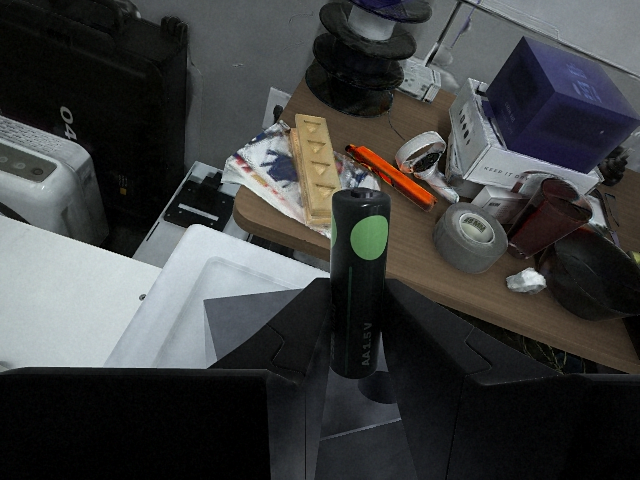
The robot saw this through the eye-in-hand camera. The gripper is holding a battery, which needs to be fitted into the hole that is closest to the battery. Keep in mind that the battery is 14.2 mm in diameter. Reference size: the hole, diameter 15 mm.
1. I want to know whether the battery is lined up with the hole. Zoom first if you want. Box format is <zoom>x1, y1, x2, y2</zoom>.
<zoom>170, 100, 520, 450</zoom>
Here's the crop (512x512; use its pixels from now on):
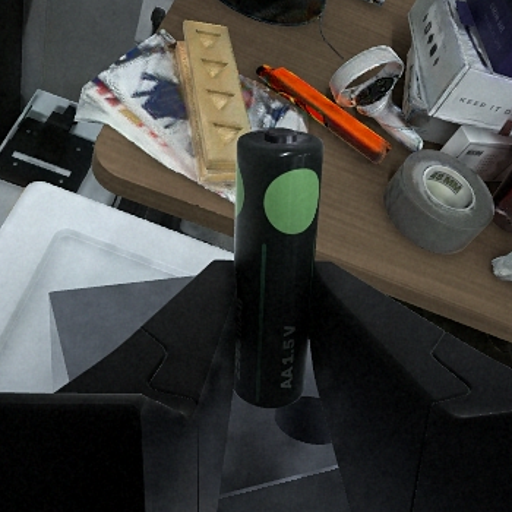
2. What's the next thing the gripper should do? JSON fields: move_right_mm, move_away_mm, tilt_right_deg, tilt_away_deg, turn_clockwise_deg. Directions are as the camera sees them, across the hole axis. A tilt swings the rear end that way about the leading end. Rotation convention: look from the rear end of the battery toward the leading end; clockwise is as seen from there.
{"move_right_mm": 9.2, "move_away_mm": 3.4, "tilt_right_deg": 2, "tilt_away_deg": 4, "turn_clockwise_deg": 0}
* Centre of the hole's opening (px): x=311, y=418
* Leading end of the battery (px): x=267, y=385
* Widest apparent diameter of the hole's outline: 76 px
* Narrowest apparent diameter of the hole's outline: 47 px
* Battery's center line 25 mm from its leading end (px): x=273, y=271
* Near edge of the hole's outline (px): x=310, y=443
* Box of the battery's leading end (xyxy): [231, 363, 304, 411]
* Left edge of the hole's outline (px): x=274, y=413
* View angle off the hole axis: 53°
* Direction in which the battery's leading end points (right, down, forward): [-0.01, 0.93, 0.37]
